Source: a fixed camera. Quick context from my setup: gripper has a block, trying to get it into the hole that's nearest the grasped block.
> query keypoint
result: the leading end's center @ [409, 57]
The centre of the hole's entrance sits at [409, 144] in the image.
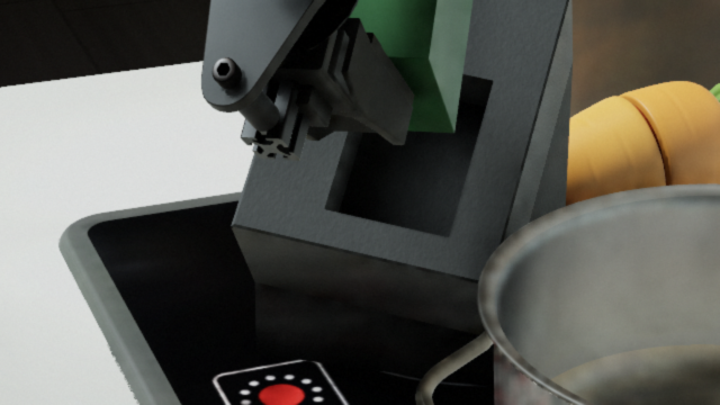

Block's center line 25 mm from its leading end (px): [390, 6]
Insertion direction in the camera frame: [0.10, 0.37, 0.92]
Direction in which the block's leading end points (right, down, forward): [0.19, 0.39, 0.90]
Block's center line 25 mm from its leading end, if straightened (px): [400, 8]
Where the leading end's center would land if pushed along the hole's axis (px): [417, 103]
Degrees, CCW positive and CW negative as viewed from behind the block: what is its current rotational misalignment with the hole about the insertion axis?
8°
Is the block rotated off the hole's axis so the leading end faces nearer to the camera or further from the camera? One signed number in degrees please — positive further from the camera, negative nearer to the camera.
-2
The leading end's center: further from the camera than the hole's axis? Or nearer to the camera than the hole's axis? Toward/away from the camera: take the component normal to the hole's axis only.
Further
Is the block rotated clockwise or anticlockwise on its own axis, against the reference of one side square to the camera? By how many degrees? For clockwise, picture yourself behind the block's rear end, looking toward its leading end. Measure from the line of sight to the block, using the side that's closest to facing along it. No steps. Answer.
Clockwise, 26°
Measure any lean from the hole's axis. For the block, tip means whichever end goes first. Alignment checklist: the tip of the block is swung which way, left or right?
right
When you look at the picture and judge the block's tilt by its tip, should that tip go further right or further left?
The tip should go further left.
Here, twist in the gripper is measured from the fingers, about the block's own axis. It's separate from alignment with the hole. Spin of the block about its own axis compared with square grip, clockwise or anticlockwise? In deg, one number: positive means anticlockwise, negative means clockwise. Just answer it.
5
